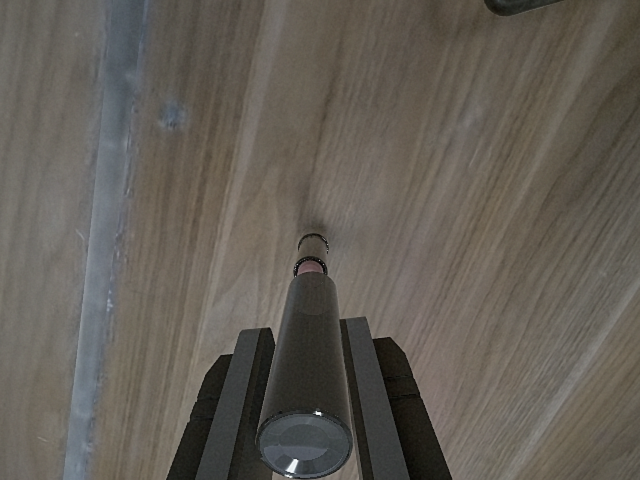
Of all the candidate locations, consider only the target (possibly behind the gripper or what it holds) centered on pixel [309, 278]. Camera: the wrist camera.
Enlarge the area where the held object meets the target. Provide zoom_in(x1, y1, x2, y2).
zoom_in(260, 240, 370, 350)
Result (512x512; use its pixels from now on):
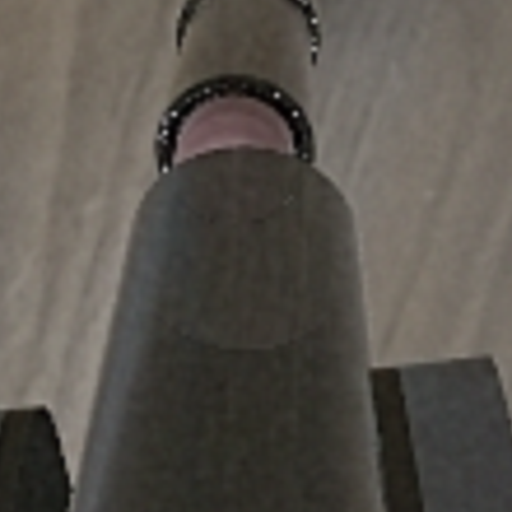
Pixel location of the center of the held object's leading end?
[244, 251]
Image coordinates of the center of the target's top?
[231, 179]
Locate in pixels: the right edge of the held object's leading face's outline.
[360, 261]
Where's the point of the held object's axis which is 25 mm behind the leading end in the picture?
[234, 453]
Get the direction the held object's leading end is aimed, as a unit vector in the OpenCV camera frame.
[0.00, -0.32, 0.95]
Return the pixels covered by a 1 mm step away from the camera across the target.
9.9
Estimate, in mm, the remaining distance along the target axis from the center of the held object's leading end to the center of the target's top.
19.4 mm
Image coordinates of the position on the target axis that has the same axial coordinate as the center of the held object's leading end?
[221, 271]
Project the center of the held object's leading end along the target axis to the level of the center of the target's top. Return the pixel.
[251, 162]
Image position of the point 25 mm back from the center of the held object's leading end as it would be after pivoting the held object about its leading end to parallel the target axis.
[230, 428]
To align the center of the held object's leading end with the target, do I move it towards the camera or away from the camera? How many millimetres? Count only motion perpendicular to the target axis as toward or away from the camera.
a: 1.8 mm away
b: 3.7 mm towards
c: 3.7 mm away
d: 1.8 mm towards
a
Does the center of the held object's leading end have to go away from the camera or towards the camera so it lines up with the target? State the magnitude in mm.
away, 1.8 mm
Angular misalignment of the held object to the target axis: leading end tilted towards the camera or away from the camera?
towards
